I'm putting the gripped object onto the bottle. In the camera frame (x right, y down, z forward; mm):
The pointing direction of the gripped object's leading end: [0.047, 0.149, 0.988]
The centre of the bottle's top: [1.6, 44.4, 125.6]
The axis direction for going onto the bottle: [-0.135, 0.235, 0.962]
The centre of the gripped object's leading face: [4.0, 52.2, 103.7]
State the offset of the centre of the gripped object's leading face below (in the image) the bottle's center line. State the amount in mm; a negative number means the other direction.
13
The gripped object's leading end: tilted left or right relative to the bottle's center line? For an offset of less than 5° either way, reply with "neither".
right
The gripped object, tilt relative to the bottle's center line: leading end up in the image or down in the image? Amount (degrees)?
5° up
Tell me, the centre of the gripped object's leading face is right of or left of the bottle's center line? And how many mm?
0 mm
